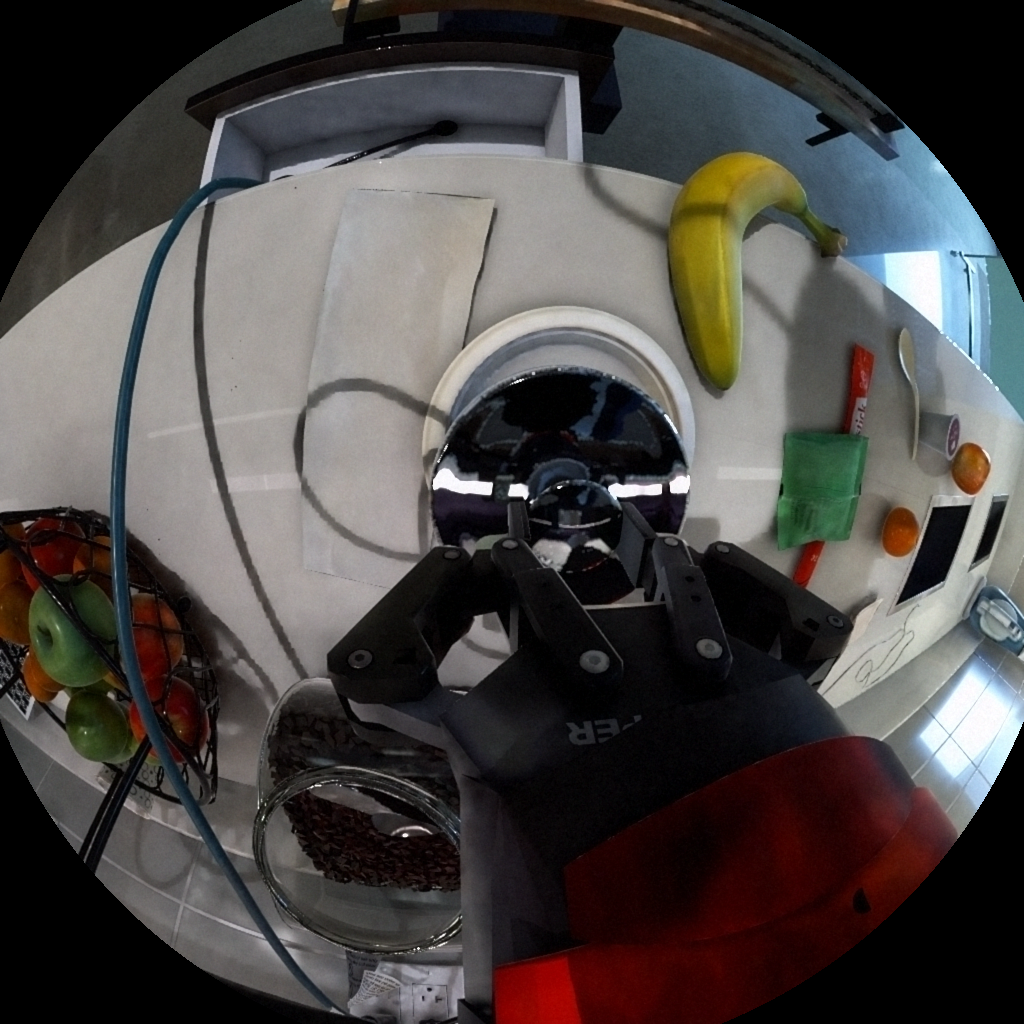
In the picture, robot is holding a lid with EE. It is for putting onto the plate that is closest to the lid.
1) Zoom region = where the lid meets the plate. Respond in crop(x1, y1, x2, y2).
crop(290, 200, 880, 790)
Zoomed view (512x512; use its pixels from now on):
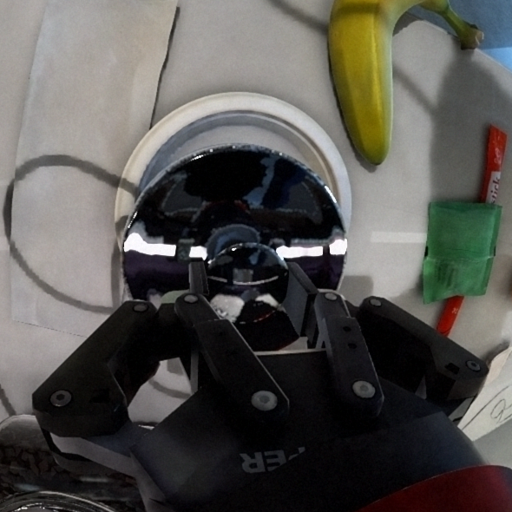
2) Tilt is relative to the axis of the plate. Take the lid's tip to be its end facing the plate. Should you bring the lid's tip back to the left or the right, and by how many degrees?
The left, 4.9°
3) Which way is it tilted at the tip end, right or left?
right
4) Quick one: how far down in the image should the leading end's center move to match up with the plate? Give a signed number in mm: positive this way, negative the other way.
-19.8
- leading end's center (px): [234, 255]
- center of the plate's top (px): [245, 220]
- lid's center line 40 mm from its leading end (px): [246, 283]
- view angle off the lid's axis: 21.8°
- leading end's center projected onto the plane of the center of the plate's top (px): [232, 251]
